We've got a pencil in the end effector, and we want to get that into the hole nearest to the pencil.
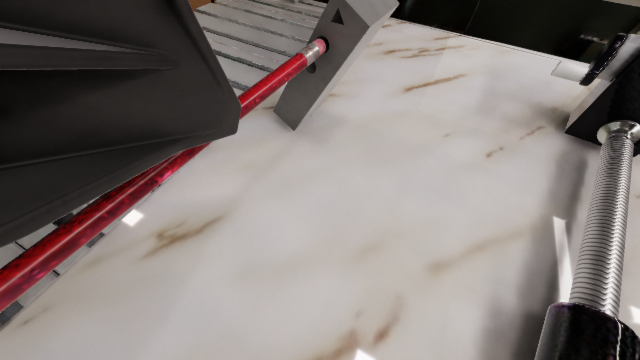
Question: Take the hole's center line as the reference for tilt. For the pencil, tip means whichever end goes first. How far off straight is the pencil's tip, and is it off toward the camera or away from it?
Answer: 2°, toward the camera
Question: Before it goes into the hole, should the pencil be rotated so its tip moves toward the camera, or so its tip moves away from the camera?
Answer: It should be rotated so its tip moves away from the camera.
